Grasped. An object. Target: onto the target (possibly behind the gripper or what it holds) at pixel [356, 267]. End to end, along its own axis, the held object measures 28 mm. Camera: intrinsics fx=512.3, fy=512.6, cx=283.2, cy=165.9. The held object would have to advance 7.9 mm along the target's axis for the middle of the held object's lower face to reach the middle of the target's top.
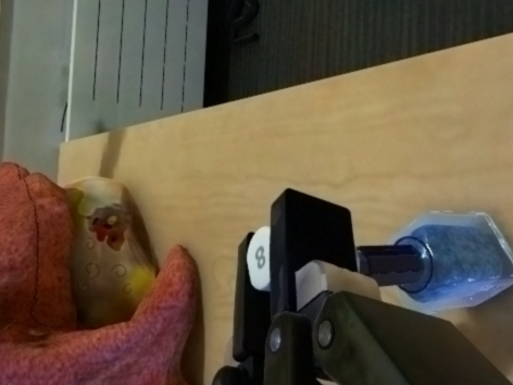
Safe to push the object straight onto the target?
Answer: No. Swing the object's rear end 7° down in the image and 3° toward the camera, pivoting on its leading end. Move the object 1 mm down in the image and 2 mm away from the camera. Then push it straight on.
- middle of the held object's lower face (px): [340, 265]
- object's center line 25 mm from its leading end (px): [268, 258]
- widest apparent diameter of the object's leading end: 61 px
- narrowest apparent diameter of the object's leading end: 37 px
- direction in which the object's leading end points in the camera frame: [0.85, 0.18, 0.50]
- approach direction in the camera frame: [0.81, 0.07, 0.58]
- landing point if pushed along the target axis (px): [360, 264]
